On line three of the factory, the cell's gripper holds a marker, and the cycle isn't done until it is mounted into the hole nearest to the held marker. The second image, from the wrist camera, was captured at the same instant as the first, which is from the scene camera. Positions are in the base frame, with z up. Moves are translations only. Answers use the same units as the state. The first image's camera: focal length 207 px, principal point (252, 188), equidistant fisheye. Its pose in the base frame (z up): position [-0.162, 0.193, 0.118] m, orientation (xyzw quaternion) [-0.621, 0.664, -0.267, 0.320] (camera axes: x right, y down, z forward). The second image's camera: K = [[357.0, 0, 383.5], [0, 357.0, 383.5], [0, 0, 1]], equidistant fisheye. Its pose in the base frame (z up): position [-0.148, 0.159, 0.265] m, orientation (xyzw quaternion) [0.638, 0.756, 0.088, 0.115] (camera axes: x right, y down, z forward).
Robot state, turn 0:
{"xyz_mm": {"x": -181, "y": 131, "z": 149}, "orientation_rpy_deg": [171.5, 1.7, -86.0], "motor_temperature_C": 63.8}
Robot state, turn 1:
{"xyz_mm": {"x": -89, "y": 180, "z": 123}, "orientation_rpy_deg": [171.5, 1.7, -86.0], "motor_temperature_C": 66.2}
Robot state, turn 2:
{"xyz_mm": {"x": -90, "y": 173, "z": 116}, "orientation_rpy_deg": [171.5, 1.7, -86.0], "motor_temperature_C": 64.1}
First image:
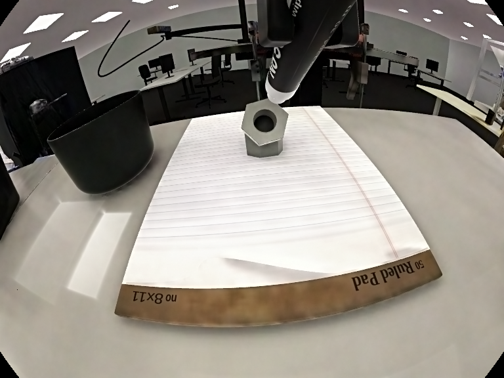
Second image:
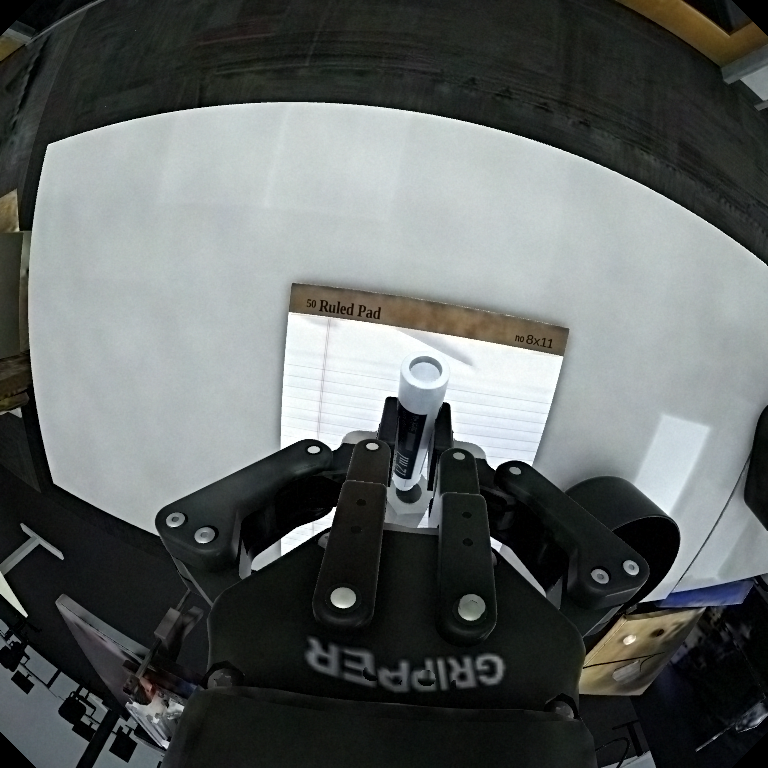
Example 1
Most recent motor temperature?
64.1 C
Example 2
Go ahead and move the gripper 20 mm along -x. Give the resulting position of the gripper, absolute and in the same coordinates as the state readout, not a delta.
{"x": -110, "y": 173, "z": 116}
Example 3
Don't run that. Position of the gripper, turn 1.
{"x": -89, "y": 180, "z": 123}
